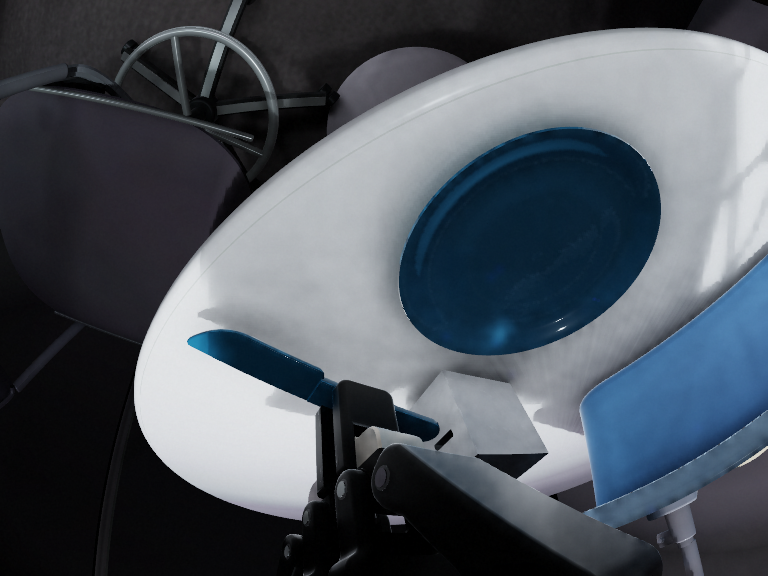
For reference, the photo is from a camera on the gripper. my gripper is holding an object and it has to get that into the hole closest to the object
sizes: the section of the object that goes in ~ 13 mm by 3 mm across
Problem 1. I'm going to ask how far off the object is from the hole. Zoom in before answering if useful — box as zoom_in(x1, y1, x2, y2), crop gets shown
zoom_in(360, 360, 490, 490)
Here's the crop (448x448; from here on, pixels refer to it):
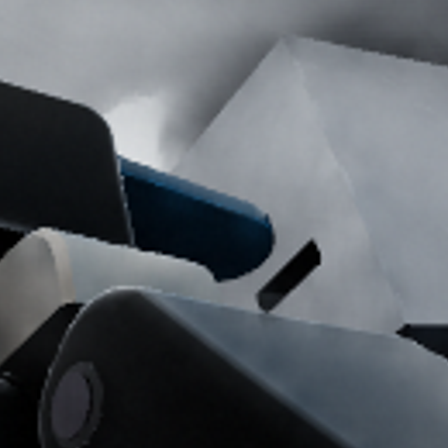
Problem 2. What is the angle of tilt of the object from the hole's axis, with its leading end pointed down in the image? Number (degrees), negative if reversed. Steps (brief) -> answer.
Leading end at [262, 256]
10 mm back along its center line: [196, 234]
If it were straight, that would be at [195, 249]
The difference has a component of 15.9 px up in the image
At about 8.33 px/mm, that's 15.9 / 8.33 = 1.9 mm
Its back end leans asin(1.9 / 10) = 11° that way, so its leading end points down in the image
Answer: 11
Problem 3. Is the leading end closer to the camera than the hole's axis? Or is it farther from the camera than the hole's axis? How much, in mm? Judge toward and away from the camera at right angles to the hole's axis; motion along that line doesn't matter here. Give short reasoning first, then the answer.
Leading end at [262, 256], hole at [288, 278]
Gap along the axis ≈ 9.8 mm
Pushed straight in, it lands at [324, 261]
Its miss has a component of 34.2 px closer to the camera
Scale that way ≈ 4.96 px/mm
Offset = 34.2 / 4.96 = 6.9 mm
Answer: Closer, 6.9 mm
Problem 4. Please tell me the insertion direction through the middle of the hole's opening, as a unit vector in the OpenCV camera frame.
[0.87, 0.29, 0.41]
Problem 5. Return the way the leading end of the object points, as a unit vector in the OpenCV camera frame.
[0.85, 0.45, 0.28]
